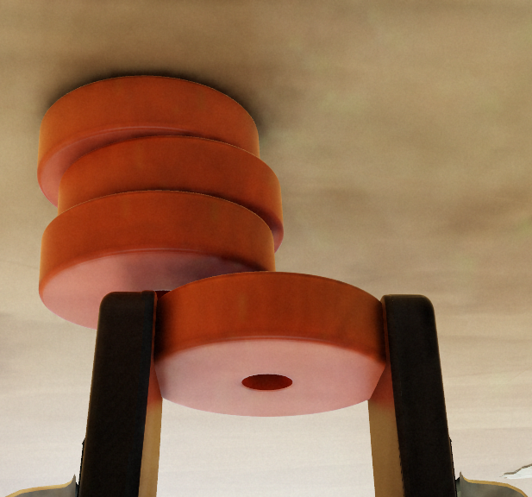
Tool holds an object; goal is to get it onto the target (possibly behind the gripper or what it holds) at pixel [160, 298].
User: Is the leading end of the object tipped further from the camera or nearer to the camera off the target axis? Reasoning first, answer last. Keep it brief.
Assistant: If it were straight, the object would be seen about 70° from end-on
It's seen about 67° from end-on
Its rear end leans 70 - 67 = 3° nearer to the camera, so its leading end points further from the camera
Answer: Further
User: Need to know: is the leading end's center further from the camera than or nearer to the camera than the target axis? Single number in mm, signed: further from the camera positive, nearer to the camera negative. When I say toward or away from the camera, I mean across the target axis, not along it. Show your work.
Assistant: Leading end at (269, 319), target at (160, 298)
Gap along the axis ≈ 6.0 mm
Pushed straight on, it lands at (267, 283)
Its miss has a component of 11.0 px nearer to the camera
Scale that way ≈ 2.39 px/mm
Offset = 11.0 / 2.39 = 4.6 mm
Answer: -4.6
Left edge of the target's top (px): (39, 303)
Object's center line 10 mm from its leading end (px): (269, 382)
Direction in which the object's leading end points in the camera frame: [-0.02, -0.89, 0.46]
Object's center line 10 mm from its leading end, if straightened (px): (273, 383)
